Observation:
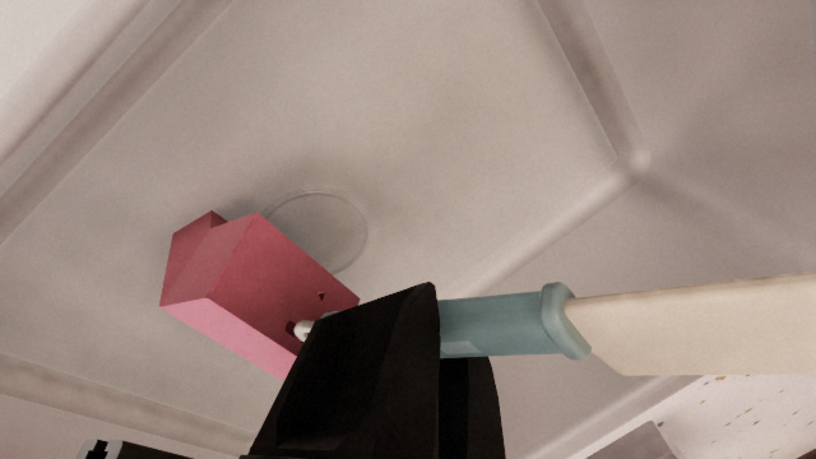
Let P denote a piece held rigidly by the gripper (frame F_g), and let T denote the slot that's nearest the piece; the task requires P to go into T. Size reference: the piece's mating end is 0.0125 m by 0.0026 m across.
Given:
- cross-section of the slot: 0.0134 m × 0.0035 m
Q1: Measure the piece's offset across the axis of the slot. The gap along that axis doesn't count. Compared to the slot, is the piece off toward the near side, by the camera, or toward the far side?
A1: Toward the near side, 4.0 mm.

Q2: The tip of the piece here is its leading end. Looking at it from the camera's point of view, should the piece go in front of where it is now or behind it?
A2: behind

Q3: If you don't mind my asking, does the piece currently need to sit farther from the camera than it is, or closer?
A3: farther
